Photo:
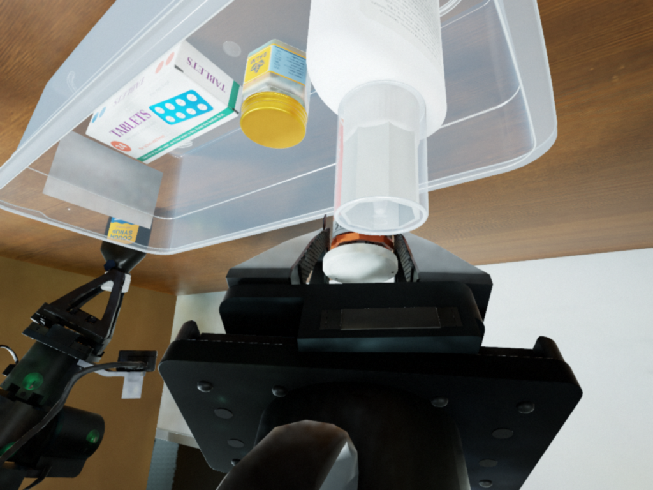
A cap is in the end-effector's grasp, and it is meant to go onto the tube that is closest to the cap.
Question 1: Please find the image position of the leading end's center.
[360, 261]

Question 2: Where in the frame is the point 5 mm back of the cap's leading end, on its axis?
[359, 270]

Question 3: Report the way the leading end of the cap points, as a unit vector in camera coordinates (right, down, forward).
[0.05, -0.87, 0.49]

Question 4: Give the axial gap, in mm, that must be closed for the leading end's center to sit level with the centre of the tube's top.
4.8 mm

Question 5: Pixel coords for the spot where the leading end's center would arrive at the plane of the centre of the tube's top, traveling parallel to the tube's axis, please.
[360, 251]

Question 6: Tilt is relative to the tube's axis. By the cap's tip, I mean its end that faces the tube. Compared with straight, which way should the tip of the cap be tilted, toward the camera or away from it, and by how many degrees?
Toward the camera, 10°

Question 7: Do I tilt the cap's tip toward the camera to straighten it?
Yes.

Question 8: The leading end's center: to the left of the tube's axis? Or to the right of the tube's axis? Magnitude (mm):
Left, 0.6 mm

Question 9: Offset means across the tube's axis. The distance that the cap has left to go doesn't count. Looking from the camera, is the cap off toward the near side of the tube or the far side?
Far side

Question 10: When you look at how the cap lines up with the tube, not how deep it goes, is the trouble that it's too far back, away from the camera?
Yes
